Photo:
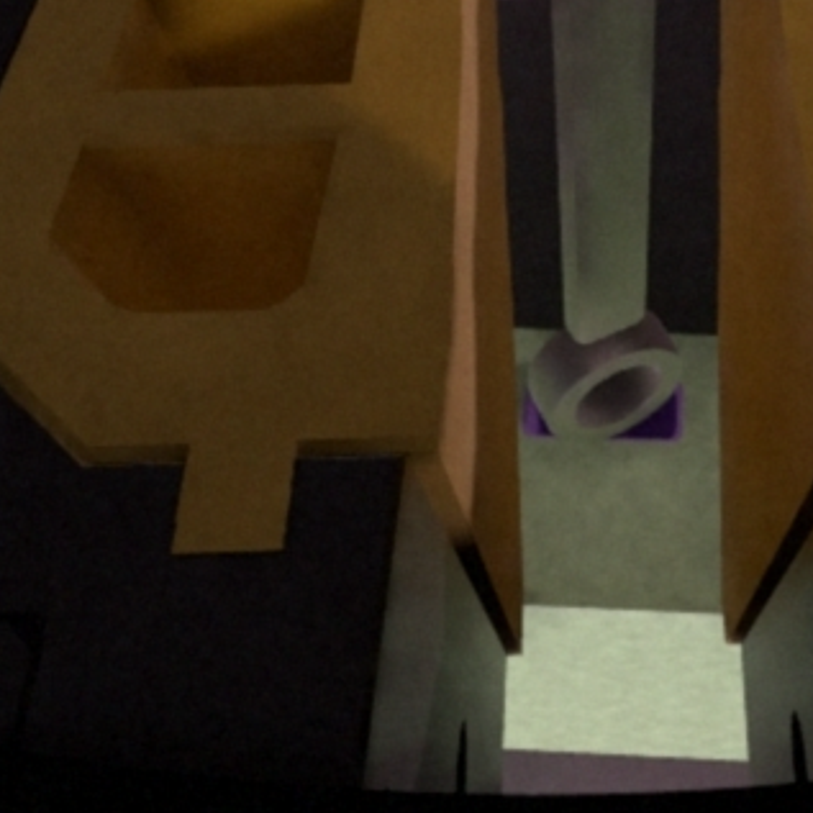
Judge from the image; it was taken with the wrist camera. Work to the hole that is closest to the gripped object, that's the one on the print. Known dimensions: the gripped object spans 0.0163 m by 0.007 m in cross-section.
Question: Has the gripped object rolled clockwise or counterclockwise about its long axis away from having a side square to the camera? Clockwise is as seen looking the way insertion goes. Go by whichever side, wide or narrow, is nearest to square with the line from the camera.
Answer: Counterclockwise

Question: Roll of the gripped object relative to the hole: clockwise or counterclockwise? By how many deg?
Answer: Counterclockwise, 29 deg

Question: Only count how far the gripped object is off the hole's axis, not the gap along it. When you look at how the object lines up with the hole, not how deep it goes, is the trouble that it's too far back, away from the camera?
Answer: No

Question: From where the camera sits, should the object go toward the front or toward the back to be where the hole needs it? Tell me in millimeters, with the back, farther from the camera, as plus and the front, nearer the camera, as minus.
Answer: +1.7 mm

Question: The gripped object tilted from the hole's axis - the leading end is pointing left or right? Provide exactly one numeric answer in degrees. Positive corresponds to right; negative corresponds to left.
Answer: -1

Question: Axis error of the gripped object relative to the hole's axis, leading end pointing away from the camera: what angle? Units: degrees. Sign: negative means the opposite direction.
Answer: 1

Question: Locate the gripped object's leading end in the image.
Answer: (605, 412)

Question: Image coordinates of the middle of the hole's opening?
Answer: (603, 408)

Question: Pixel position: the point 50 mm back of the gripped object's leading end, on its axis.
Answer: (604, 115)

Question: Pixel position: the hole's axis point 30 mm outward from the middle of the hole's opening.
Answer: (598, 247)

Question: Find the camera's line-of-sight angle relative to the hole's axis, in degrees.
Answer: 32 deg

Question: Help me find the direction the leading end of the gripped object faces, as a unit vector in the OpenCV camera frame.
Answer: [0.01, 0.60, 0.80]

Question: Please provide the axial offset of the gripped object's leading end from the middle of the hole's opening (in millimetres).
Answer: 1.8 mm

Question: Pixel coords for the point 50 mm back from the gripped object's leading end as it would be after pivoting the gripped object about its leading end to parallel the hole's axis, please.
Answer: (597, 106)

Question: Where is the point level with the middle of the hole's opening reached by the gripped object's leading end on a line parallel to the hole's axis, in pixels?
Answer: (605, 421)

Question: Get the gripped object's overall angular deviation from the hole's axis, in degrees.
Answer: 1 deg
